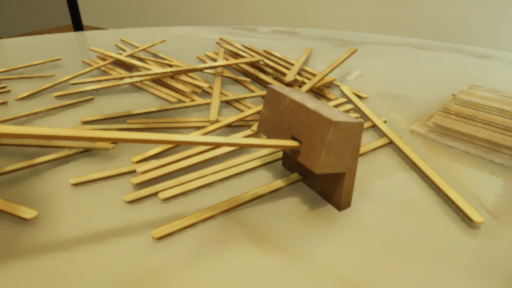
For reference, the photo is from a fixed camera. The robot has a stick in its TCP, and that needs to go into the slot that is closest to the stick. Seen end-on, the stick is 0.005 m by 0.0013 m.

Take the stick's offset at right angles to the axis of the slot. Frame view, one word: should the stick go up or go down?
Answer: up
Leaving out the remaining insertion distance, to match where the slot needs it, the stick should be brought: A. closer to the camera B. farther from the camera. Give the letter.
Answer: B
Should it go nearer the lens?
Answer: No
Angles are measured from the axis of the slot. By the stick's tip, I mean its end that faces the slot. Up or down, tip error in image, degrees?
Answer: Down 2°
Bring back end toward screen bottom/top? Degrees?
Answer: Toward screen bottom, 2°
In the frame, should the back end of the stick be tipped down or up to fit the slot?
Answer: down
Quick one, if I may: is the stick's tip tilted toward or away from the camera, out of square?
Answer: Toward
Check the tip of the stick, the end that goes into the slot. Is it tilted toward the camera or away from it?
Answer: Toward the camera
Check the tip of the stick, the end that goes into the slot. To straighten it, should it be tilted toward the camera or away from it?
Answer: Away from it
